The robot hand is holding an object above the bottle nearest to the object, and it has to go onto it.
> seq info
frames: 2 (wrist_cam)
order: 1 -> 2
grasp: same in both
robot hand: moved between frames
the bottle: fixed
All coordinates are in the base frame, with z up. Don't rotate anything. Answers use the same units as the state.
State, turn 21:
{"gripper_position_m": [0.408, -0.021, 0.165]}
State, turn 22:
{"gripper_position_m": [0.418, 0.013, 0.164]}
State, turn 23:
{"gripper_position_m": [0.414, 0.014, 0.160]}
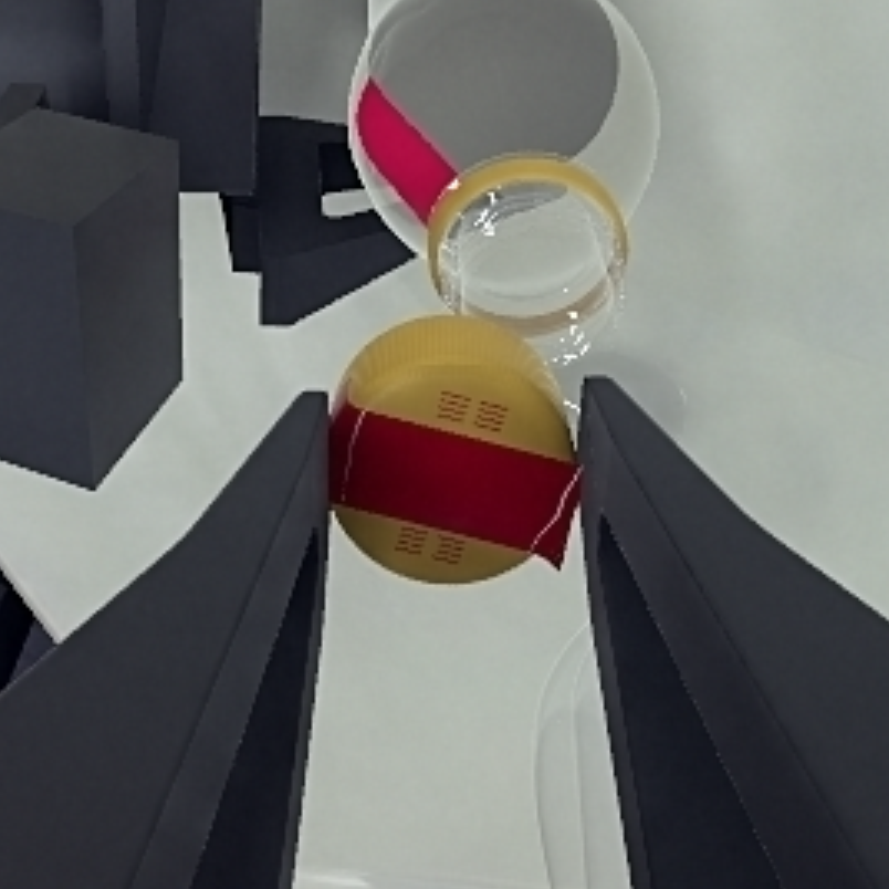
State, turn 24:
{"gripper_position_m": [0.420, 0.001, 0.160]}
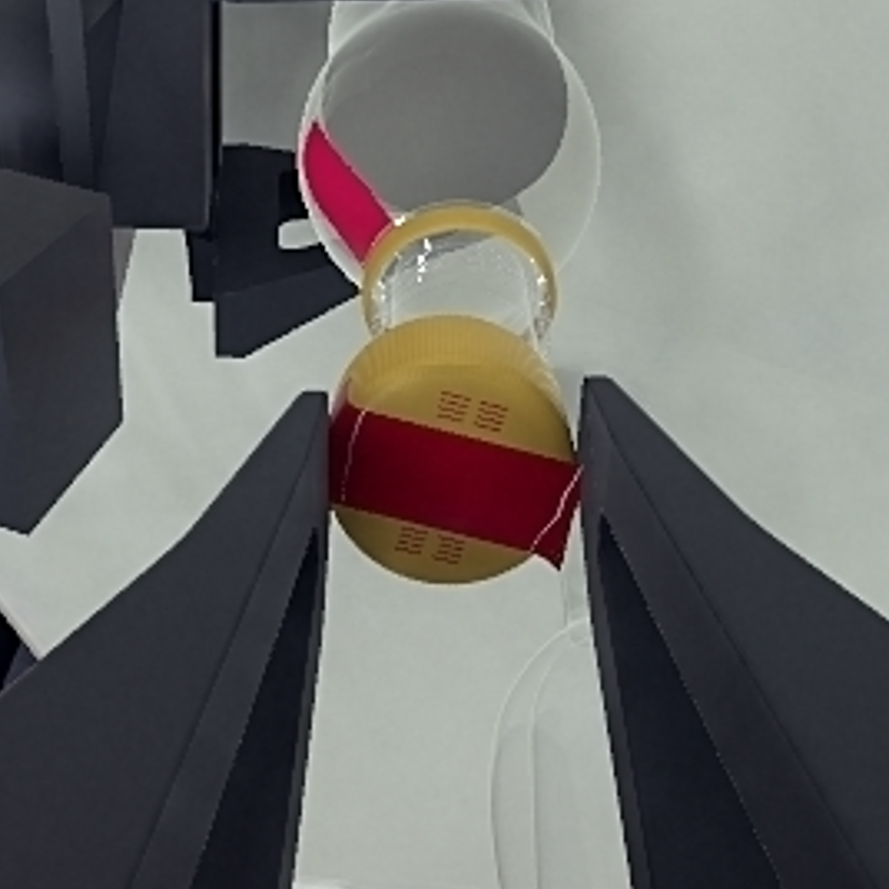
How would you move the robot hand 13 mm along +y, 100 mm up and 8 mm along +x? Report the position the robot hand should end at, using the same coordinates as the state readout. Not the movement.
[0.428, 0.014, 0.260]
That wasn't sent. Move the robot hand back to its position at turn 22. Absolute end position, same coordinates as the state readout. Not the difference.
[0.418, 0.013, 0.164]
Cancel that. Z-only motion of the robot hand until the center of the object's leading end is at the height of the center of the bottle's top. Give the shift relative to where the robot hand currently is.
[0.000, 0.000, -0.020]
